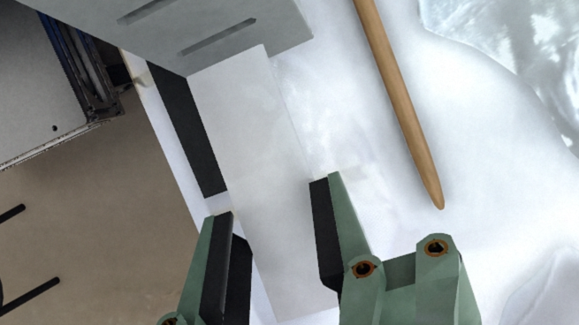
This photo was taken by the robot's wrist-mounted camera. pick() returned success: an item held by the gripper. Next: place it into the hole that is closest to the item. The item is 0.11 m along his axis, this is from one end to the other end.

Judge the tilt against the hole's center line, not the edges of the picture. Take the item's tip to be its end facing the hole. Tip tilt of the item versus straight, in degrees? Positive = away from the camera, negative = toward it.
-5°
